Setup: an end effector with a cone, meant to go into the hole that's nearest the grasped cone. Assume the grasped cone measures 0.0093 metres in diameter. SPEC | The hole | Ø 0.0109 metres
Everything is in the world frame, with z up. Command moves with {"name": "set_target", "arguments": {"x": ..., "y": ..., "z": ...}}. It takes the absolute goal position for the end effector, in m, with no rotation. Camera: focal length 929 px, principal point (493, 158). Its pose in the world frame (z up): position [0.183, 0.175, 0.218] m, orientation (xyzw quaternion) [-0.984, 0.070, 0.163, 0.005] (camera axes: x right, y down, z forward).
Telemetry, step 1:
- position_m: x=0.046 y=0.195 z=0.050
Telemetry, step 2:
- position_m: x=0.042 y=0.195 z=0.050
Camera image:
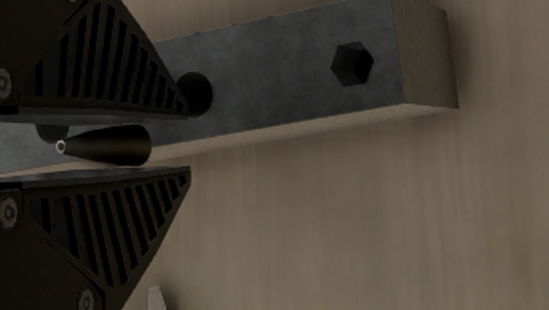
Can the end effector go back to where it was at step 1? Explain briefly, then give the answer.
Now at x=0.042 y=0.195 z=0.050
Move by x=0.004 y=0.000 z=0.000
x: 0.042 + 0.004 = 0.046
y: 0.195 + 0.000 = 0.195
z: 0.050 + 0.000 = 0.050
=> {"name": "set_target", "arguments": {"x": 0.046, "y": 0.195, "z": 0.050}}
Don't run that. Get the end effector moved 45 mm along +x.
{"name": "set_target", "arguments": {"x": 0.087, "y": 0.195, "z": 0.050}}
